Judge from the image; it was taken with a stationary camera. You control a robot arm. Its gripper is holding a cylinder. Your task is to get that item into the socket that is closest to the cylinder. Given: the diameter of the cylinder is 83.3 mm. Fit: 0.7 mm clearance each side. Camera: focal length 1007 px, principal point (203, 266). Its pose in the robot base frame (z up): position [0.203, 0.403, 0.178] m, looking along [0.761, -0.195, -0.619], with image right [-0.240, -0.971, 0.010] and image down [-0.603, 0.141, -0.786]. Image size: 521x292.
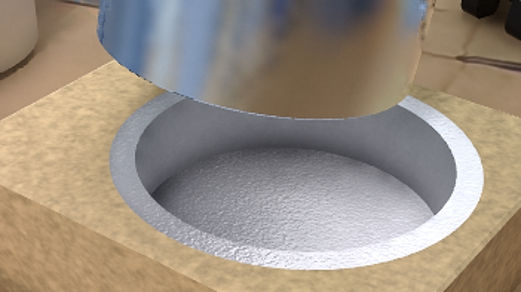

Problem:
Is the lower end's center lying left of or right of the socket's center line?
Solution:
left
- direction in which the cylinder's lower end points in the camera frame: [-0.16, 0.83, 0.54]
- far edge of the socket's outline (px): (296, 80)
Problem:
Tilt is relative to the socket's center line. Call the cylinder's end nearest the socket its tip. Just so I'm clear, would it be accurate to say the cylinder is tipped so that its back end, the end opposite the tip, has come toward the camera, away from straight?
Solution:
No
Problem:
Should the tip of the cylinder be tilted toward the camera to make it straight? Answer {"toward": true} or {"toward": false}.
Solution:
{"toward": false}
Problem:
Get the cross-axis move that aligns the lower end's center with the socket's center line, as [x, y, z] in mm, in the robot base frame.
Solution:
[-16.9, -7.0, 0.0]
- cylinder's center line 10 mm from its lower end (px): (262, 14)
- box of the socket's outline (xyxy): [136, 80, 455, 251]
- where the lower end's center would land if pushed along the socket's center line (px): (251, 126)
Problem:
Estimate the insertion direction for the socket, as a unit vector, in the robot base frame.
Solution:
[0.00, 0.00, -1.00]
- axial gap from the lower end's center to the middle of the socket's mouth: 23 mm
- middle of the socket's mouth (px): (294, 155)
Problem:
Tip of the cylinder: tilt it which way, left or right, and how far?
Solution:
8° to the right
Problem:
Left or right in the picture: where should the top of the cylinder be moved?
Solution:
Left
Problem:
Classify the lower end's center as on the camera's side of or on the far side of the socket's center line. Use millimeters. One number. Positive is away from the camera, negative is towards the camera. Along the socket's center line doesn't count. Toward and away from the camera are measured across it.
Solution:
14
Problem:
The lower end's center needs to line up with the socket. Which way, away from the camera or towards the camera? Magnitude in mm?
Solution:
towards, 14 mm
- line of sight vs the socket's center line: 58°
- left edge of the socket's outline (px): (136, 146)
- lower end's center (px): (254, 50)
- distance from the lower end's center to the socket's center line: 18 mm
